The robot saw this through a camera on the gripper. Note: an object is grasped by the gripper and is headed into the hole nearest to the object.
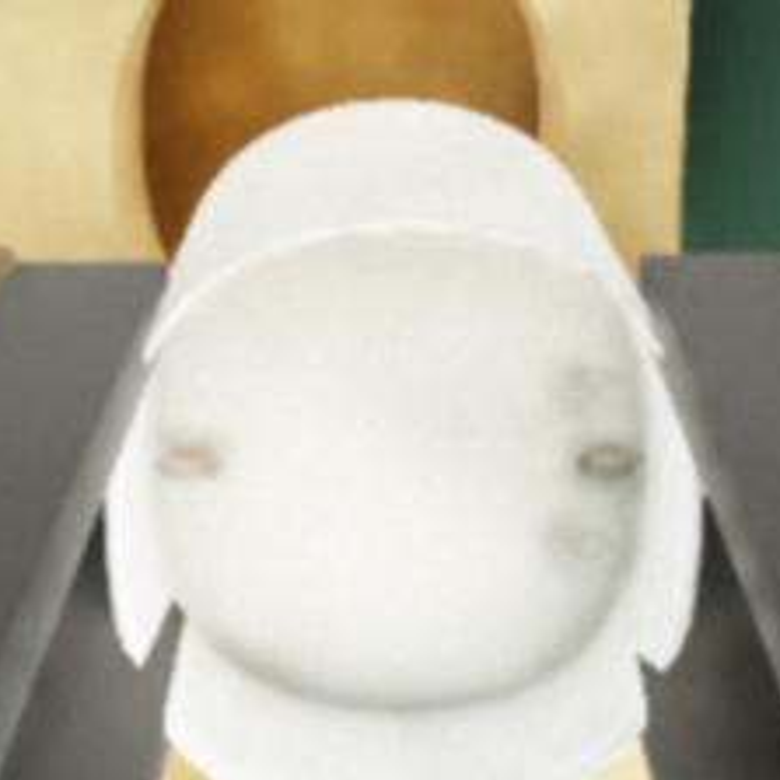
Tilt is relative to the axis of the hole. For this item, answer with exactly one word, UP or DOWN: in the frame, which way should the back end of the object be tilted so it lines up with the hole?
UP
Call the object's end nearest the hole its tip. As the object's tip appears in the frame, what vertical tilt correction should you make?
Tip tilted down
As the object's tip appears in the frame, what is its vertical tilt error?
Tip tilted up
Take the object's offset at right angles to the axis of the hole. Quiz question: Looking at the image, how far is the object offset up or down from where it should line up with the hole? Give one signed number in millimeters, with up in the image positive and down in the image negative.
-9.0 mm
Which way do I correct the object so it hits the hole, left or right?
left
